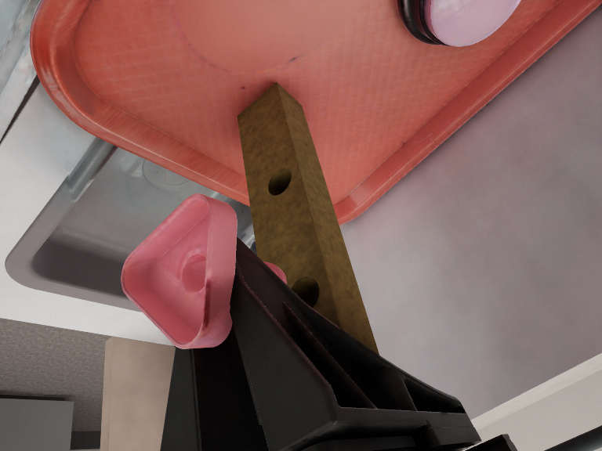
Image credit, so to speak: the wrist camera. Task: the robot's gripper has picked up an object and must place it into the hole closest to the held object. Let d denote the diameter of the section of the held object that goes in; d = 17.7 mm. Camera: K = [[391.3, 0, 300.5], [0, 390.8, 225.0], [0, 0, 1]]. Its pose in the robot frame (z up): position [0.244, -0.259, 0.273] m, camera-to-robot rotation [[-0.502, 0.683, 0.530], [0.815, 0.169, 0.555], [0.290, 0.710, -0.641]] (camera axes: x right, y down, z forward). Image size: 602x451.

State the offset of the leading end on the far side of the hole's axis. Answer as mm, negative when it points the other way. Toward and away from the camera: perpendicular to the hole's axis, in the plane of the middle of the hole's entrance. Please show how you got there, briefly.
Leading end at (273, 284), hole at (303, 294)
Gap along the axis ≈ 24.7 mm
Pushed straight in, it lands at (308, 298)
Its miss has a component of 5.3 px to the near side
Scale that way ≈ 1.56 px/mm
Offset = 5.3 / 1.56 = 3.4 mm
So: -3.4
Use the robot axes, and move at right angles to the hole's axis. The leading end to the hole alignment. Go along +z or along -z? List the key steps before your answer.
Move toward the bottom of the picture ≈ -0.7 mm, along [0.73, -0.24, 0.65]
Move to the far side ≈ 3.4 mm, along [0.61, -0.20, -0.76]
z: -0.7 × 0.65 + 3.4 × -0.76 = -3.0 mm
So: -z
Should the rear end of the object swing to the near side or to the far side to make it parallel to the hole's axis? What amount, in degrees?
Far side, 9 degrees
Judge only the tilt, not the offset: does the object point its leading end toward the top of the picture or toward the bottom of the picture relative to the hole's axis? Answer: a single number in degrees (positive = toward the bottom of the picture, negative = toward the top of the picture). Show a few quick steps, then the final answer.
Leading end at (273, 284)
50 mm back along its center line: (183, 271)
If it were straight, that would be at (178, 246)
The difference has a component of 21.2 px toward the bottom of the picture
At about 2.98 px/mm, that's 21.2 / 2.98 = 7.1 mm
Its rear end leans asin(7.1 / 50) = 8° that way, so its leading end points toward the top of the picture
So: -8
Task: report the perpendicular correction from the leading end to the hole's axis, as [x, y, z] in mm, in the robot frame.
[1.5, -0.5, -3.1]
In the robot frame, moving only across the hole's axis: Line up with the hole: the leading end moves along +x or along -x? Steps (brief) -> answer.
Move toward the bottom of the picture ≈ -0.7 mm, along [0.73, -0.24, 0.65]
Move to the far side ≈ 3.4 mm, along [0.61, -0.20, -0.76]
x: -0.7 × 0.73 + 3.4 × 0.61 = 1.6 mm
So: +x
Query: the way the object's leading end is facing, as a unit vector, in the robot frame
[0.30, 0.93, -0.21]
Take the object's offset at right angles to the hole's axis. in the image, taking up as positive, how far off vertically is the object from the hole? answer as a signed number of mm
-0.7 mm
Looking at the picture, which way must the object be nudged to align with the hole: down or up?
Up
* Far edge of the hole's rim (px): (291, 289)
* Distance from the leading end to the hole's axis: 3.5 mm
